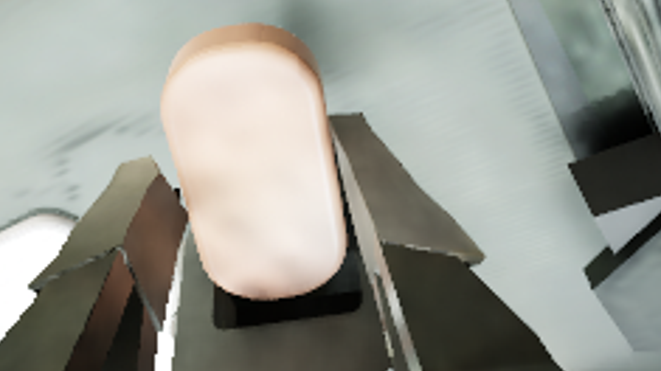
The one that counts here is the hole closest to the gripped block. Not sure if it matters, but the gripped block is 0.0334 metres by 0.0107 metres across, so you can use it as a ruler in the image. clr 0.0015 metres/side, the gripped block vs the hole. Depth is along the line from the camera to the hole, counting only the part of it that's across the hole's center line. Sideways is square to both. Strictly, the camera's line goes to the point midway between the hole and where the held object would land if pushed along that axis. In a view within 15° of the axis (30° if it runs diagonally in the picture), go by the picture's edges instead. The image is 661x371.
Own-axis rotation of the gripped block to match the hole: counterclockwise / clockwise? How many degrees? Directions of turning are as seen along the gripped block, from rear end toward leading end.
2° clockwise
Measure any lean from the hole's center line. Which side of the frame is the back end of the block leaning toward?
Right
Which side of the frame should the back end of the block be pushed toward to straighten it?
Left
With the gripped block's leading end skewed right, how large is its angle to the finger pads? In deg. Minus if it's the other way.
0
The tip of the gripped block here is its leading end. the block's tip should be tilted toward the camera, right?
no
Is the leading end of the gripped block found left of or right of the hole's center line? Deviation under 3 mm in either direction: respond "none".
none
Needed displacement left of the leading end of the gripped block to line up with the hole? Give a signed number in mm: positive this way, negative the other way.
+0.2
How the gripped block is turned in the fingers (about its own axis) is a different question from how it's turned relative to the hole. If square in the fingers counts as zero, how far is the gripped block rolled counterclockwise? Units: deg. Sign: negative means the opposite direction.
0
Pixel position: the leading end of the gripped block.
(283, 281)
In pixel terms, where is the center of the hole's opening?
(286, 290)
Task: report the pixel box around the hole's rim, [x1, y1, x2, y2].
[211, 251, 364, 331]
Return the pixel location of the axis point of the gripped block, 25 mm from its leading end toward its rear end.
(265, 200)
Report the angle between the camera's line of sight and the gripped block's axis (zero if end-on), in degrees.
41
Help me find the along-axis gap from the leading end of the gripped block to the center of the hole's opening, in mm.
3.5
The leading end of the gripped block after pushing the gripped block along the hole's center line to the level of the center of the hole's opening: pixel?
(286, 288)
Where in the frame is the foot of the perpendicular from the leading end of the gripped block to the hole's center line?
(283, 283)
